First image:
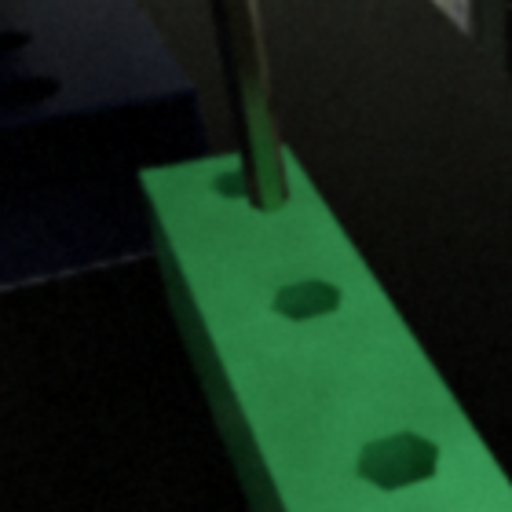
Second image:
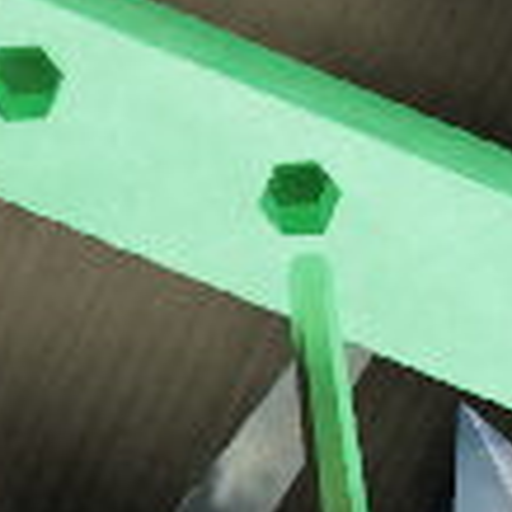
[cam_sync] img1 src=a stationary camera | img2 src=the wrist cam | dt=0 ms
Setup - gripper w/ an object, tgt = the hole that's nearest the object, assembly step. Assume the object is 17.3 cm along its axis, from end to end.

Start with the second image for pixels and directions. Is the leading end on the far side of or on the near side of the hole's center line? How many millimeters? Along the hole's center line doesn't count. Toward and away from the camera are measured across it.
far side, 3.4 mm

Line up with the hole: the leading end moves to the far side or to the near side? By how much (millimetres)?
near side, 3.4 mm

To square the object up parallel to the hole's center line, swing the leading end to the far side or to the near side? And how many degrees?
near side, 2°

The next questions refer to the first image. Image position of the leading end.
(269, 206)

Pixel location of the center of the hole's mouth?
(307, 299)

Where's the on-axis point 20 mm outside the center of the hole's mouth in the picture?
(286, 157)

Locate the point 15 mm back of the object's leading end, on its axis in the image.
(254, 84)

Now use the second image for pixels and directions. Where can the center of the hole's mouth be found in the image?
(299, 198)

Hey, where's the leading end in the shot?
(309, 269)

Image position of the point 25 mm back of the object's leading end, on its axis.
(323, 339)

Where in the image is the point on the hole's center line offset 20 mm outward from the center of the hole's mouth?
(309, 251)

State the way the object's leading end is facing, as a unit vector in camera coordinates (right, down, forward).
[-0.05, -0.06, 1.00]

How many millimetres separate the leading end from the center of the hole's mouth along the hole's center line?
15.1 mm

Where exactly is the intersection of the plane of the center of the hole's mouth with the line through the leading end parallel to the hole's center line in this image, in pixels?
(302, 229)

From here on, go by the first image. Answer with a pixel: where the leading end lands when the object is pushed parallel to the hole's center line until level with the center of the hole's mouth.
(286, 312)

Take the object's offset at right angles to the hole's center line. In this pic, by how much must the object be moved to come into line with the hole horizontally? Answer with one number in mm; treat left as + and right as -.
-2.6 mm

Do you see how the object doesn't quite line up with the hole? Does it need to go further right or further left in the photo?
It needs to go further right.
